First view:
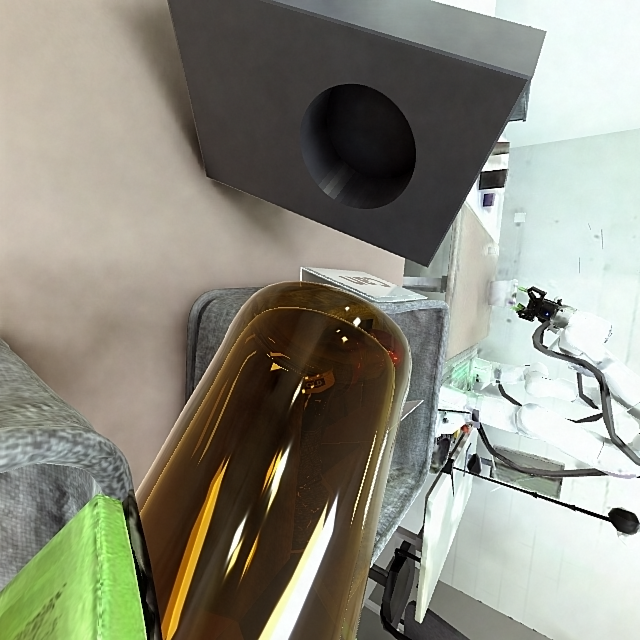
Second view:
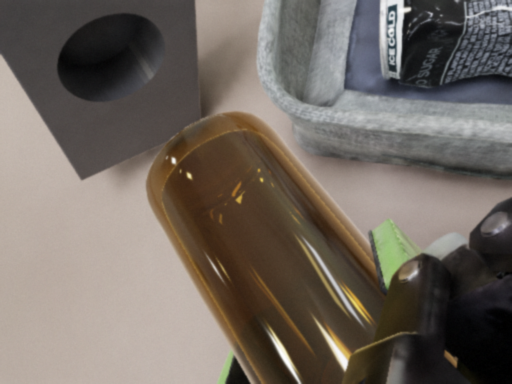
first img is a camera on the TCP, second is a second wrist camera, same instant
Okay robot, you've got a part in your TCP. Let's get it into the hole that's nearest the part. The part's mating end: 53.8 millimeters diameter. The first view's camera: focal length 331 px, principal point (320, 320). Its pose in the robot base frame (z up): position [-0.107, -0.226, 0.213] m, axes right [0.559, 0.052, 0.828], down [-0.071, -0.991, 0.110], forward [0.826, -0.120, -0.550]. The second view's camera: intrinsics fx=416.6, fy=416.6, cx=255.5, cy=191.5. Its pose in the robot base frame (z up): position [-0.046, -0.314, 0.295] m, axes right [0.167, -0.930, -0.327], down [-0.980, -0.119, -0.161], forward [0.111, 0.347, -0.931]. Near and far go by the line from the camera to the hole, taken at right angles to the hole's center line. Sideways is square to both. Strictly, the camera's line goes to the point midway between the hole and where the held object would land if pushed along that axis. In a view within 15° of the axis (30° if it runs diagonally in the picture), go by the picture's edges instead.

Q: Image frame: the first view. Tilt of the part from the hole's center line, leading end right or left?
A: left
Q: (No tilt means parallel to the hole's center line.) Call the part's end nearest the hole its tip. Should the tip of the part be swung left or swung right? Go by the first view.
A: It should be swung right.
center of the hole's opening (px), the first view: (354, 154)
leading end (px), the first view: (329, 330)
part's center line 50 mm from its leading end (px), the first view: (263, 503)
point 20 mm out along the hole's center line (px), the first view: (335, 178)
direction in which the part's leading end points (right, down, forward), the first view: [0.33, -0.79, 0.52]
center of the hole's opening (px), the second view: (114, 61)
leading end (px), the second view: (205, 159)
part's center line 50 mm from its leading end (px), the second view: (282, 268)
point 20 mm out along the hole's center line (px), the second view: (132, 90)
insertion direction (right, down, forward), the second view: [-0.53, -0.79, 0.32]
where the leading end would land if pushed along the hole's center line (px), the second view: (111, 12)
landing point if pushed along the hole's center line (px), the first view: (410, 186)
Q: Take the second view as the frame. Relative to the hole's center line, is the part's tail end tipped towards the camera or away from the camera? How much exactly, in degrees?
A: towards, 7 deg
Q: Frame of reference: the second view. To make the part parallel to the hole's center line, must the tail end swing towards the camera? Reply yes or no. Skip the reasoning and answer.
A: no
